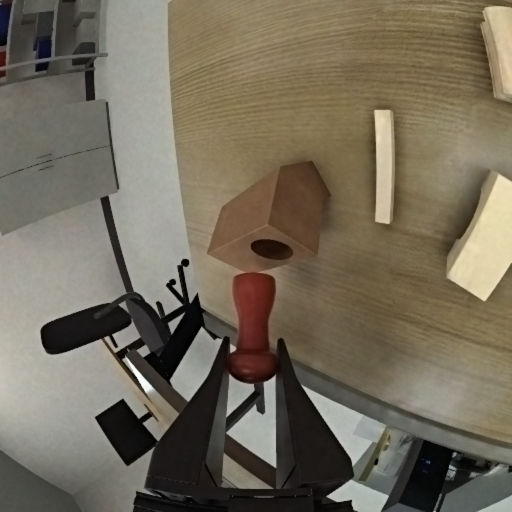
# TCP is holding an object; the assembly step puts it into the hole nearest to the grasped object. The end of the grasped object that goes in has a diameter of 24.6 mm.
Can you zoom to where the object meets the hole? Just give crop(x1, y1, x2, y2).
crop(150, 220, 350, 420)
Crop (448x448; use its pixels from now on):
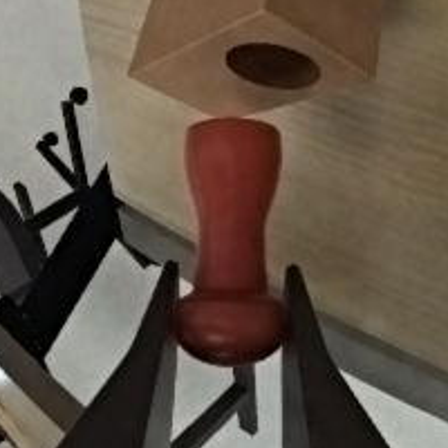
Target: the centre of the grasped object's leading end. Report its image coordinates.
(233, 132)
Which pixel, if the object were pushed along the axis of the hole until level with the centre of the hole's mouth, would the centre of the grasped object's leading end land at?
(247, 66)
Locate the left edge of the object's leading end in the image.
(184, 131)
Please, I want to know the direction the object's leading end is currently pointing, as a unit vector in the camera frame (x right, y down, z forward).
[0.01, -0.92, 0.40]
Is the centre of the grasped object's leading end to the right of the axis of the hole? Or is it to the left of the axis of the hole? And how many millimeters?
6.6 mm left
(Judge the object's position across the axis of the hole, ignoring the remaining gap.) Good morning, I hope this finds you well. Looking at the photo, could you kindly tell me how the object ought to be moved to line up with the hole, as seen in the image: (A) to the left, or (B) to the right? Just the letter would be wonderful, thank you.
B
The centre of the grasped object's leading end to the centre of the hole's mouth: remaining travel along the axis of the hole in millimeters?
18.9 mm
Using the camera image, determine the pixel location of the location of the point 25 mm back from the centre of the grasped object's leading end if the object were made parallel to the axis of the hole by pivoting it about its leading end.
(211, 228)
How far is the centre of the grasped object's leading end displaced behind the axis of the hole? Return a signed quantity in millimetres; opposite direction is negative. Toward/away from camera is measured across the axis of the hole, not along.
2.2
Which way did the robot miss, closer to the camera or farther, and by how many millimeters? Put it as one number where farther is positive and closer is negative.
+2.2 mm
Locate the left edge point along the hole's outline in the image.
(225, 57)
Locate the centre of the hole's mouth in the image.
(272, 67)
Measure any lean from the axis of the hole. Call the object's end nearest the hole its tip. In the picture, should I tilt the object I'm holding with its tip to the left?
No
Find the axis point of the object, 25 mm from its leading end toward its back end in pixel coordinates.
(231, 231)
